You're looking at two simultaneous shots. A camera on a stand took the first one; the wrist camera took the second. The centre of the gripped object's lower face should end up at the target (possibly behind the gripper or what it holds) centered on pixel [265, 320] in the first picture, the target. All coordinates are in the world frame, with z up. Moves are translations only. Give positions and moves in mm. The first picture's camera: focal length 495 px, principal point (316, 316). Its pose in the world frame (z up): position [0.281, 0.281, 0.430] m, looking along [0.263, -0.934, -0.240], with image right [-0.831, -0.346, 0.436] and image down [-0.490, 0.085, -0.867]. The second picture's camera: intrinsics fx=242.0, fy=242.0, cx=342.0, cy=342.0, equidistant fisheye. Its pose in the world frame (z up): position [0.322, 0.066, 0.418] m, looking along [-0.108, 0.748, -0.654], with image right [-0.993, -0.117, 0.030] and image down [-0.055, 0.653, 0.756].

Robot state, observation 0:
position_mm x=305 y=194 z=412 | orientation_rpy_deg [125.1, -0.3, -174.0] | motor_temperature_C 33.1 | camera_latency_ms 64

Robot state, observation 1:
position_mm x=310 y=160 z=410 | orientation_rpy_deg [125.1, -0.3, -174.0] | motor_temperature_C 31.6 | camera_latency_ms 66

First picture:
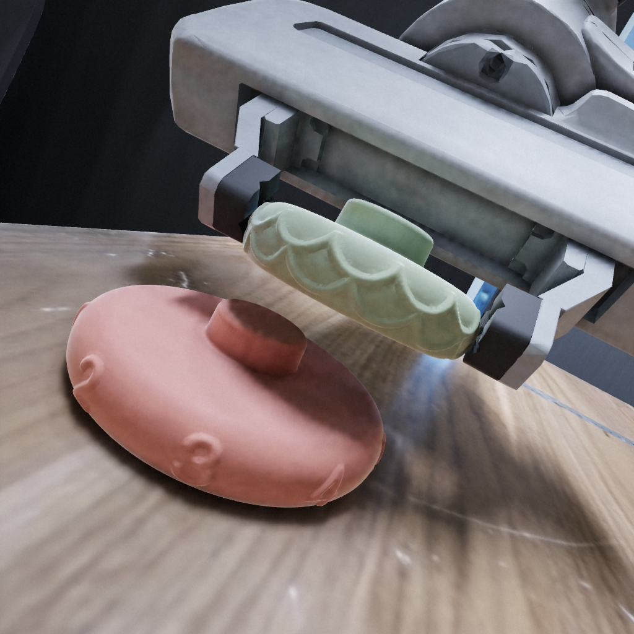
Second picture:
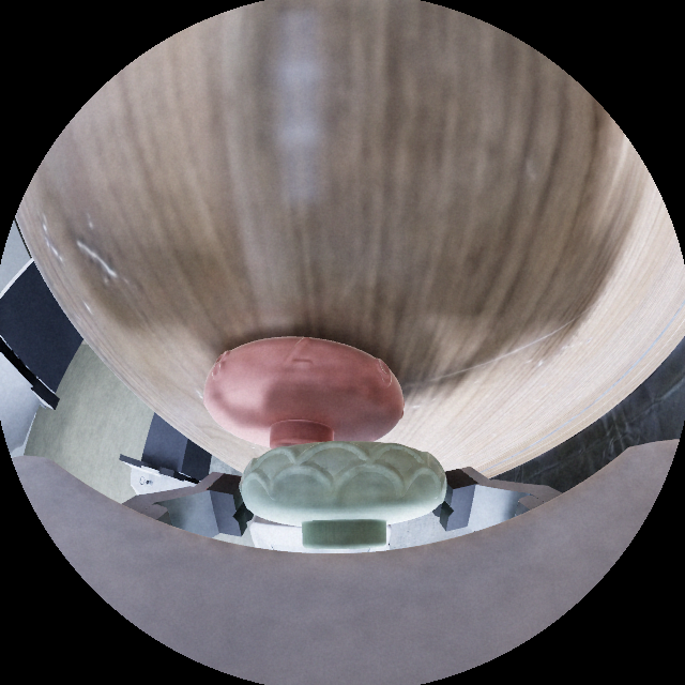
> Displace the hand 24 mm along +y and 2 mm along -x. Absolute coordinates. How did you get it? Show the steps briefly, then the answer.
Now at x=310 y=160 z=410
Move by x=-2 y=24 z=0
x: 310 - 2 = 308
y: 160 + 24 = 184
z: 410 + 0 = 410
Answer: x=308 y=184 z=410
